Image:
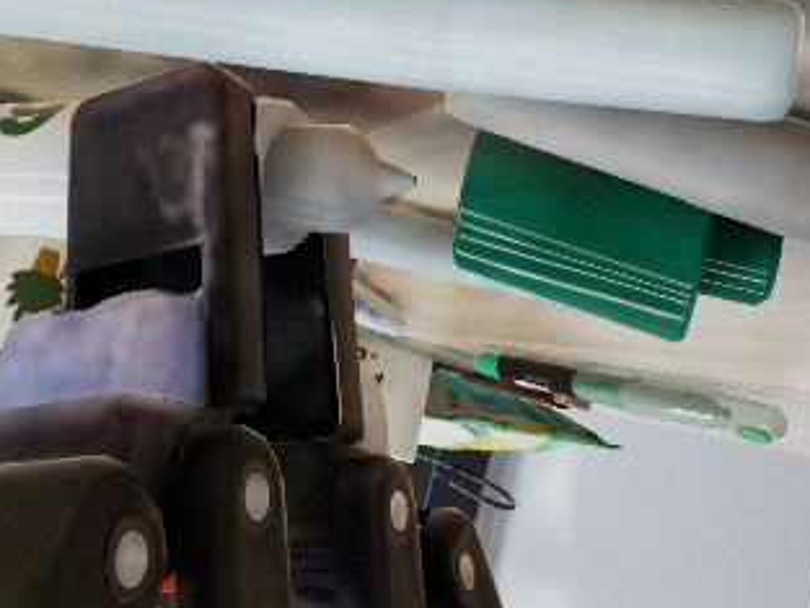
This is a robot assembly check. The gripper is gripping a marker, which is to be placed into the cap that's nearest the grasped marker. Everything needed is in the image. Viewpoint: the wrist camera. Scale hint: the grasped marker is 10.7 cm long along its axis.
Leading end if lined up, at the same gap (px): x=415, y=180
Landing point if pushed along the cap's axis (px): x=472, y=192
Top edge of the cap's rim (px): x=485, y=125
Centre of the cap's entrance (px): x=472, y=192
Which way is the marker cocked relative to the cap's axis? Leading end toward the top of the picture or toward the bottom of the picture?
Up
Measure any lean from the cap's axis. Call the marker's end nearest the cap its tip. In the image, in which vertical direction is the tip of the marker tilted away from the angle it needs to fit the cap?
Up
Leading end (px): x=415, y=180
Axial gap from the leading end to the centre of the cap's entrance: 6.0 mm
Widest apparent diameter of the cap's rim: 136 px
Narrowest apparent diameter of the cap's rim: 19 px
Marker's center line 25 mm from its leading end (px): x=217, y=177
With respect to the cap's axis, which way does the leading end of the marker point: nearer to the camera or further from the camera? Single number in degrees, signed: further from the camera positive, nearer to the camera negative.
-13.7
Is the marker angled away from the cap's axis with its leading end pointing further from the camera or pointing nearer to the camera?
Nearer
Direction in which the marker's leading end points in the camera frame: [0.82, -0.03, -0.57]
